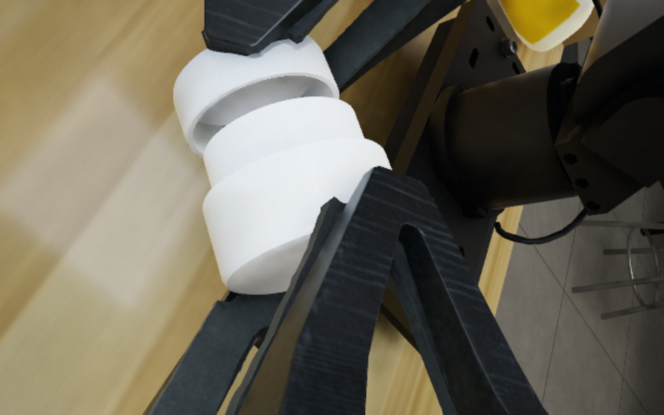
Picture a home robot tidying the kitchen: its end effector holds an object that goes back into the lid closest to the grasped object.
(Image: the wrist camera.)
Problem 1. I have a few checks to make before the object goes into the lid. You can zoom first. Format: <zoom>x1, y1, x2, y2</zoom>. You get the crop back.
<zoom>70, 0, 450, 380</zoom>
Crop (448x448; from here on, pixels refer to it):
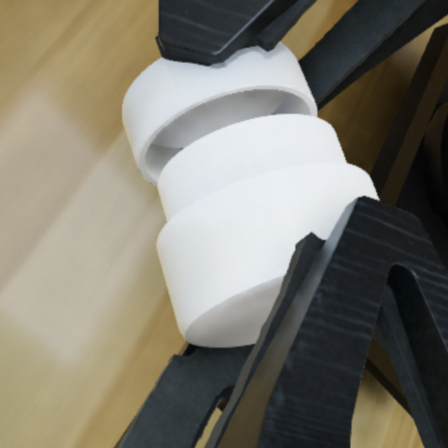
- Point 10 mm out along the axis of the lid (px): (247,190)
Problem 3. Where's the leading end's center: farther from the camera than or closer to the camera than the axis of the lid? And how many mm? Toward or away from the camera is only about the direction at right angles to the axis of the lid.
14.5 mm closer
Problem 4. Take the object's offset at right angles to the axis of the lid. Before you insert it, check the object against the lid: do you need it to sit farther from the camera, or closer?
Farther
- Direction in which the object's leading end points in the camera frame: [-0.31, -0.90, 0.31]
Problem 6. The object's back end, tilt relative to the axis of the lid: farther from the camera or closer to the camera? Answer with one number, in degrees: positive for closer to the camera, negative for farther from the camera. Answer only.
-1
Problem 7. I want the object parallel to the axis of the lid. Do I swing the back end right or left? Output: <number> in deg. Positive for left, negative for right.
-2
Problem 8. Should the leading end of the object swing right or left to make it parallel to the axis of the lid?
Left
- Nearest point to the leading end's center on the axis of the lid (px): (252,204)
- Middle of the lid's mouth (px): (229,142)
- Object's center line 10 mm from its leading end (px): (267,222)
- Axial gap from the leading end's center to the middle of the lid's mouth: 12.7 mm
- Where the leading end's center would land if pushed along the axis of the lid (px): (223,98)
